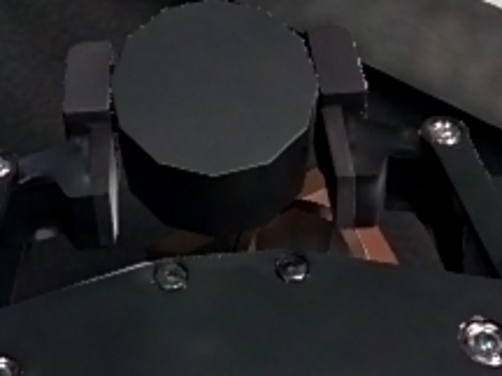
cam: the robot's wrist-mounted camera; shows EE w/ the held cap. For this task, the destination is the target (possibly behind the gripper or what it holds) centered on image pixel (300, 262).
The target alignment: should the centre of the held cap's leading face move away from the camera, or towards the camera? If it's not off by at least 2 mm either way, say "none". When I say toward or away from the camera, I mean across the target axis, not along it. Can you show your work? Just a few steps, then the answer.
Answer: Leading end at (215, 147), target at (300, 262)
Gap along the axis ≈ 12.1 mm
Pushed straight on, it lands at (216, 173)
Its miss has a component of 82.7 px away from the camera
Scale that way ≈ 5.23 px/mm
Offset = 82.7 / 5.23 = 15.8 mm
Final answer: towards
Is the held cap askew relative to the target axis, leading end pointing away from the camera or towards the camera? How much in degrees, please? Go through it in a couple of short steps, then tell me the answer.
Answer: If it were straight, the held cap would be seen about 23° from end-on
It's seen about 30° from end-on
Its top leans 30 - 23 = 7° away from the camera, so its leading end points towards the camera
Final answer: 7° towards
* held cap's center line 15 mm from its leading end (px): (214, 103)
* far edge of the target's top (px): (301, 196)
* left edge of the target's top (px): (231, 257)
